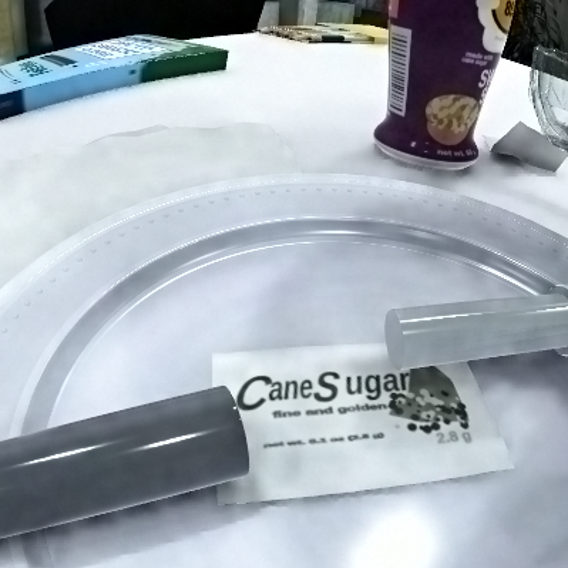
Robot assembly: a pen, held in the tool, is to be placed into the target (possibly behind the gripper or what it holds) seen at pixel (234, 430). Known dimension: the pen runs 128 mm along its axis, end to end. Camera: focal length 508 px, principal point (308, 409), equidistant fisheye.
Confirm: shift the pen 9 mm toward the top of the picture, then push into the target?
No. That move goes the wrong way. Tilt the pen's back end 5 degrees toward the top of the picture and 14 degrees away from the viewer, pivoting on its leading end. Shift the pen 9 mm toward the bottom of the picture. Then guide it straight in.

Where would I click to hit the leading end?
(394, 340)

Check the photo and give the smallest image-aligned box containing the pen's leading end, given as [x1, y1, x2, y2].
[384, 309, 404, 370]

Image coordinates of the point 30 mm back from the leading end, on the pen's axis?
(537, 323)

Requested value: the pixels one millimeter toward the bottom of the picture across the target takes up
6.5

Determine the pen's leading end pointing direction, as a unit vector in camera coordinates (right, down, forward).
[-0.98, 0.15, -0.12]

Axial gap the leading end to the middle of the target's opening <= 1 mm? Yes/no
No

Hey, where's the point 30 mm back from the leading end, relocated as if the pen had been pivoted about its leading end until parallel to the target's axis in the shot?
(513, 317)
